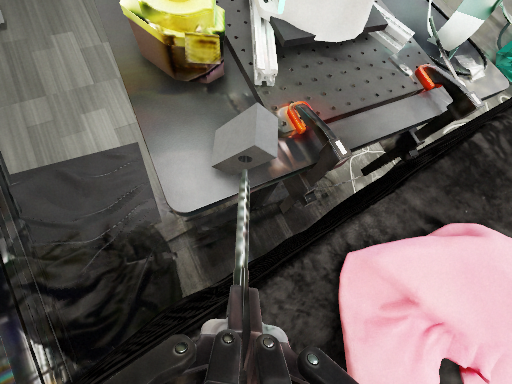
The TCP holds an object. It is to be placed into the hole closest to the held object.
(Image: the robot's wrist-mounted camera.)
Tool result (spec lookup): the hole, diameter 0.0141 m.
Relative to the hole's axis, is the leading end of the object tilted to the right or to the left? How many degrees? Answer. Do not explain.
1.6° left
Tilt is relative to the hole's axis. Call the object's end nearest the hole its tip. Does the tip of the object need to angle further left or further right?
Further right
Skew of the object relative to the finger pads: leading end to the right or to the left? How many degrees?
4.0° left
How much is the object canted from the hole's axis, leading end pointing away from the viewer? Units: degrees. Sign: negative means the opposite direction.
+15.4
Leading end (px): (244, 171)
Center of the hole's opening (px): (245, 159)
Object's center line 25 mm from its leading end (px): (244, 192)
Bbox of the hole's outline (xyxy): [238, 155, 252, 162]
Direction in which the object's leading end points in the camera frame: [0.00, -0.82, 0.57]
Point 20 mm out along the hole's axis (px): (243, 177)
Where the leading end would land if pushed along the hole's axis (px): (245, 160)
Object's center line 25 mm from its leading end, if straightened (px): (243, 195)
